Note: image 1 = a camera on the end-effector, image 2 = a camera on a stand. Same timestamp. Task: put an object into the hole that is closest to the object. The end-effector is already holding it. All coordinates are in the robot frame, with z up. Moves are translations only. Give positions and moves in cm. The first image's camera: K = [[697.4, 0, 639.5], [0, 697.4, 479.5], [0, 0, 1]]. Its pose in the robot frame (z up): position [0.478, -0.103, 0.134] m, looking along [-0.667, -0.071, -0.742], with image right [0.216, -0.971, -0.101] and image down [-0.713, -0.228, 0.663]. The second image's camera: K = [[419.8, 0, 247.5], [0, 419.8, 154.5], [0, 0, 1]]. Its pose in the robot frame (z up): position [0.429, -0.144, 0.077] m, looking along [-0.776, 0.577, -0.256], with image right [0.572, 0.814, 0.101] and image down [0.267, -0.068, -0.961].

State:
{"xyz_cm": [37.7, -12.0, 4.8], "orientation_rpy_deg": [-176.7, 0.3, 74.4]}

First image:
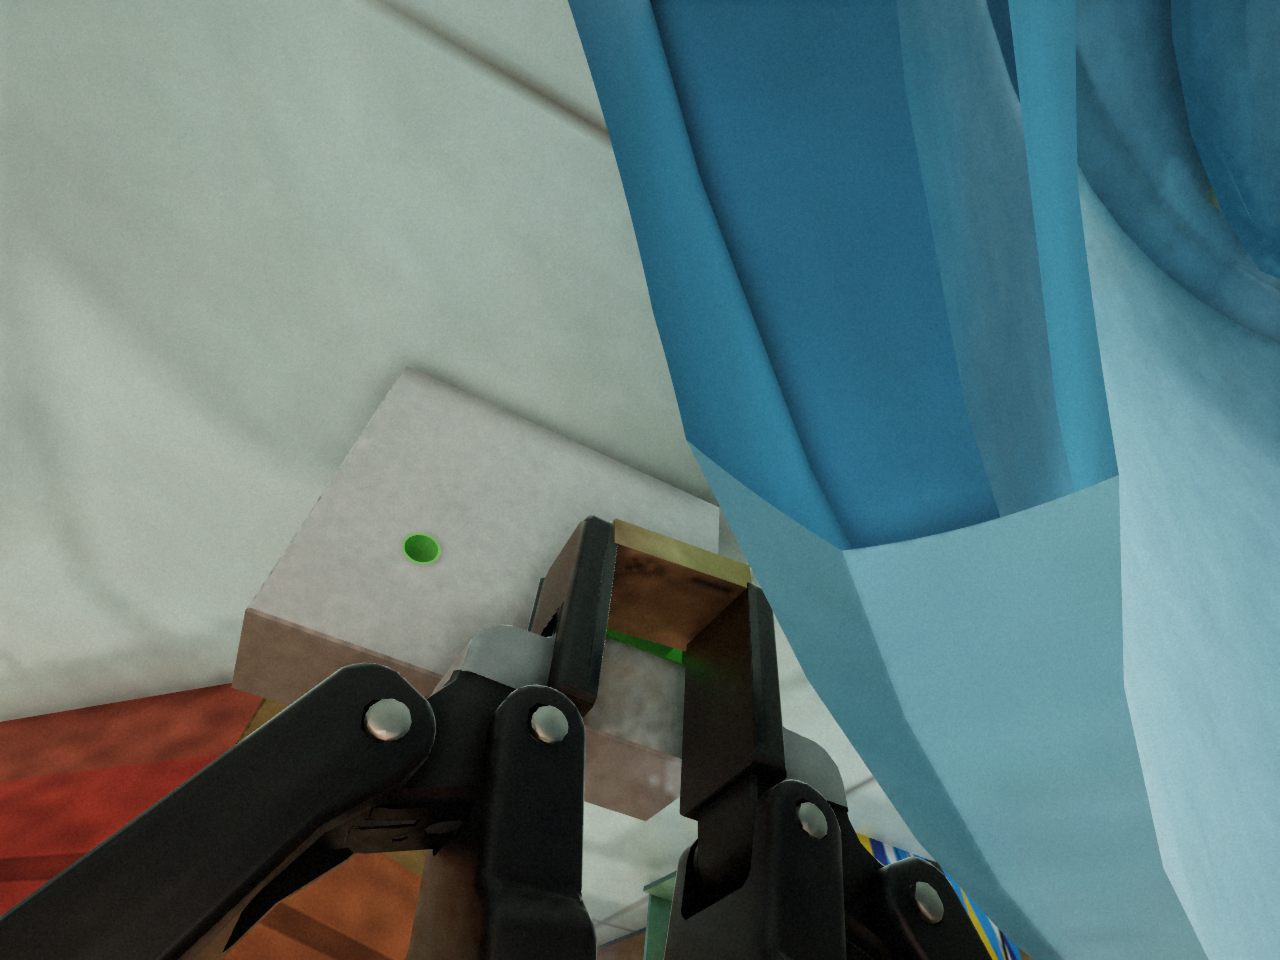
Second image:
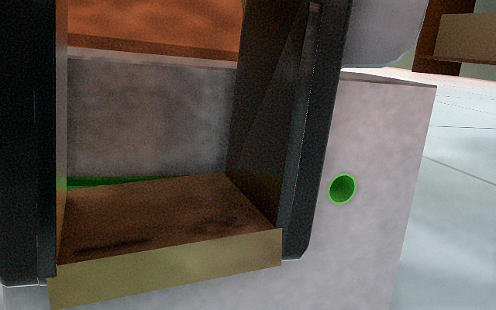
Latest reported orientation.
[-176.7, 0.3, 74.4]

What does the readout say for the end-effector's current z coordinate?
4.8

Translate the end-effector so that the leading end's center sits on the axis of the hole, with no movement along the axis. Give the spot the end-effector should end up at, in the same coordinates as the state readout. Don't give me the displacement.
[37.7, -12.1, 4.7]
